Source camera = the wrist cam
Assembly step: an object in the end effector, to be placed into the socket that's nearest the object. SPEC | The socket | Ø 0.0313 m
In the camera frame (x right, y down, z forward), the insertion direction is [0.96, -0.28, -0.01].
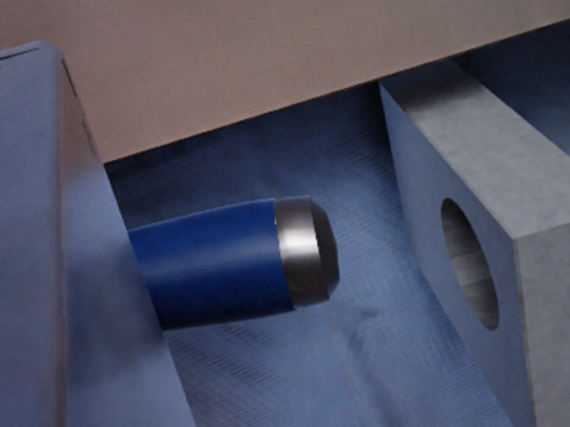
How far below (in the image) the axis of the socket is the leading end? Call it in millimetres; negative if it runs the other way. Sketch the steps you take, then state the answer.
Leading end at [337, 244], socket at [468, 263]
Gap along the axis ≈ 27.6 mm
Pushed straight in, it lands at [452, 210]
Its miss has a component of 55.5 px up in the image
Scale that way ≈ 4.46 px/mm
Offset = 55.5 / 4.46 = 12.4 mm
So: -12.4
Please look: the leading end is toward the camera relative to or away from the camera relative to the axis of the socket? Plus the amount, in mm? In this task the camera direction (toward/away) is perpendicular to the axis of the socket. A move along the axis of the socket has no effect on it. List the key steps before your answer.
Leading end at [337, 244], socket at [468, 263]
Gap along the axis ≈ 27.6 mm
Pushed straight in, it lands at [452, 210]
Its miss has a component of 3.1 px toward the camera
Scale that way ≈ 1.08 px/mm
Offset = 3.1 / 1.08 = 2.9 mm
So: Toward, 2.9 mm
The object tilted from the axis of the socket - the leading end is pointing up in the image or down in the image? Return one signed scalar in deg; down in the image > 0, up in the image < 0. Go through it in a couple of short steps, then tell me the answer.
Leading end at [337, 244]
30 mm back along its center line: [210, 267]
If it were straight, that would be at [211, 280]
The difference has a component of 13.4 px up in the image
At about 4.35 px/mm, that's 13.4 / 4.35 = 3.1 mm
Its rear end leans asin(3.1 / 30) = 6° that way, so its leading end points down in the image
So: 6
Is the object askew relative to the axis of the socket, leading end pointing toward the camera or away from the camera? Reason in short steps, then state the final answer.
If it were straight, the object would be seen about 85° from end-on
It's seen about 91° from end-on
Its rear end leans 91 - 85 = 6° away from the camera, so its leading end points toward the camera
So: Toward
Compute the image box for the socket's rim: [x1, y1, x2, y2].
[441, 198, 499, 331]
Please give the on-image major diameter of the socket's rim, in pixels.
141 px
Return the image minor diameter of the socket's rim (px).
34 px
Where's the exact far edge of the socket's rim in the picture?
[452, 265]
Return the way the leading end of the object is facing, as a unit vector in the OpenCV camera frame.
[0.97, -0.20, -0.12]
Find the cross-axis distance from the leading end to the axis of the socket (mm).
12.8 mm
